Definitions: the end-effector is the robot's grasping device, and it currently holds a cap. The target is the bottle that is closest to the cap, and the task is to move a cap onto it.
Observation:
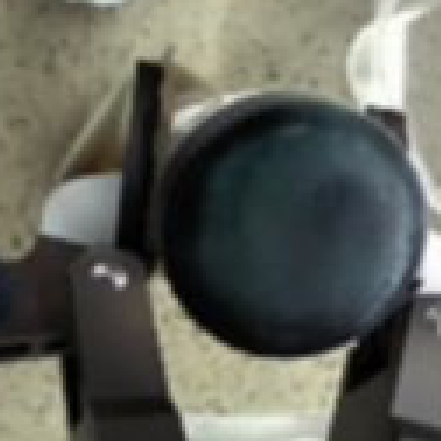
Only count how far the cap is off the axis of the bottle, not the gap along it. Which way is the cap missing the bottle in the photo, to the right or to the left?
It's missing it to the left.
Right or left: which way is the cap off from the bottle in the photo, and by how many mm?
Left, 3 mm
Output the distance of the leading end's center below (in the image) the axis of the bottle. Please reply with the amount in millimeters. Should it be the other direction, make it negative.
5
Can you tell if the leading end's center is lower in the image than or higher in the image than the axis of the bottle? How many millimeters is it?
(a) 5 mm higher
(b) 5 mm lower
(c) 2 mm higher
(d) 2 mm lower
b
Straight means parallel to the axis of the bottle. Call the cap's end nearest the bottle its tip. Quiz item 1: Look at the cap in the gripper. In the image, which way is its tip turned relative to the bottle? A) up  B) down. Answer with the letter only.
A
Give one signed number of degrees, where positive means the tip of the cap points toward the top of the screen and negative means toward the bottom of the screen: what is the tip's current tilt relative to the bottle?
13
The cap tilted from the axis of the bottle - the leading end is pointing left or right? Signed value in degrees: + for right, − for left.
3
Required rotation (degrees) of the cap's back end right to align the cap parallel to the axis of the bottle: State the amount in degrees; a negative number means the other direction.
3
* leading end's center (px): [279, 212]
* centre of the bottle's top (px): [259, 180]
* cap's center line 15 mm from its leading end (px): [303, 239]
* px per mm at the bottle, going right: 5.0
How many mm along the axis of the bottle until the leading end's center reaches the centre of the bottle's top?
Unclear from nearly end-on: roughly 20 to 36 mm. A side view would settle it.
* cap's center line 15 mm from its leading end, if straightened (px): [309, 217]
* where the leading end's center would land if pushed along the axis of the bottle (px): [245, 206]
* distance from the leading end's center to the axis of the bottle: 6 mm
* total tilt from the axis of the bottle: 13°
